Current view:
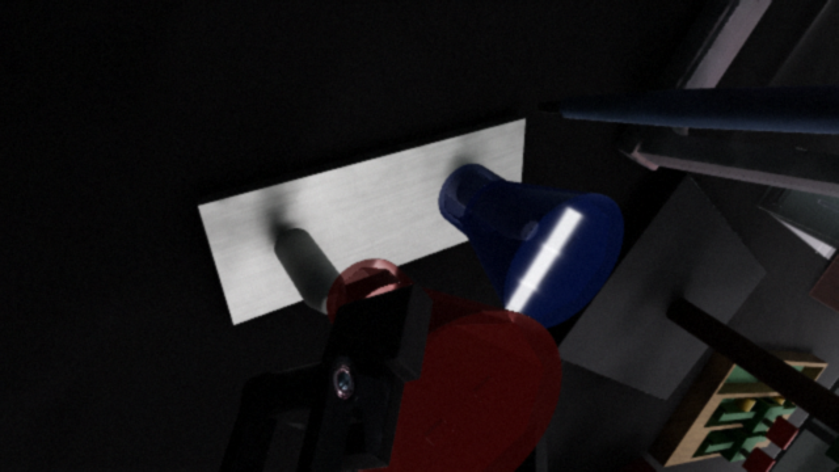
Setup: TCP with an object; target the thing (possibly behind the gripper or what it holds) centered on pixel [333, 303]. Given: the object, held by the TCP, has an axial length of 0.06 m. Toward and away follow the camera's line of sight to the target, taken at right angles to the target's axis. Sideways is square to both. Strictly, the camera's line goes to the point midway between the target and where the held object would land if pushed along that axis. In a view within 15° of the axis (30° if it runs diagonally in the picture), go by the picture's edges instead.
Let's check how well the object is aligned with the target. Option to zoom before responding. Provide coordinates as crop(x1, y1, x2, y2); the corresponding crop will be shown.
crop(300, 240, 440, 380)
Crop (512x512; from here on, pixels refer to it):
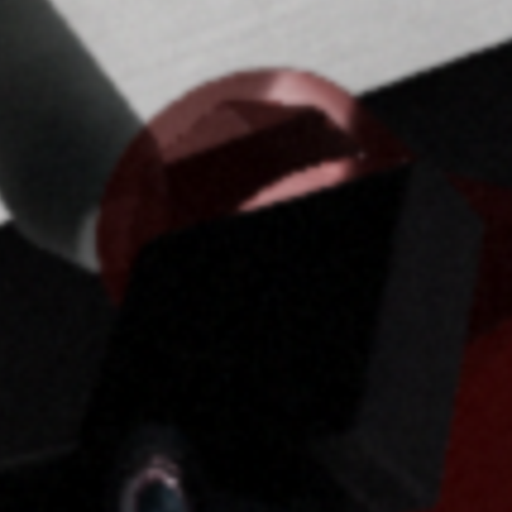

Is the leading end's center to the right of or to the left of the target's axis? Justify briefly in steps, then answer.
Leading end at [247, 212], target at [122, 233]
Gap along the axis ≈ 2.5 mm
Pushed straight on, it lands at [234, 196]
Its miss has a component of 112.3 px to the right
Scale that way ≈ 12.0 px/mm
Offset = 112.3 / 12.0 = 9.4 mm
=> Right

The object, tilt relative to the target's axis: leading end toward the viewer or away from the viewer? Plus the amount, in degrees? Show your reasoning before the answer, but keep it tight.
If it were straight, the object would be seen about 43° from end-on
It's seen about 34° from end-on
Its rear end leans 43 - 34 = 9° toward the viewer, so its leading end points away from the viewer
=> Away, 9 degrees

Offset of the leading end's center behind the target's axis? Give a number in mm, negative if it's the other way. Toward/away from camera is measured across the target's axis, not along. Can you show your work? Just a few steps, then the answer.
Leading end at [247, 212], target at [122, 233]
Gap along the axis ≈ 2.5 mm
Pushed straight on, it lands at [234, 196]
Its miss has a component of 37.6 px away from the viewer
Scale that way ≈ 8.78 px/mm
Offset = 37.6 / 8.78 = 4.3 mm
=> 4.3
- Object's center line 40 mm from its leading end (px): [461, 467]
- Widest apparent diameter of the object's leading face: 319 px
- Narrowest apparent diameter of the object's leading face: 260 px
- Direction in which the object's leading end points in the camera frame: [-0.44, -0.34, 0.83]
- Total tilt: 9 degrees
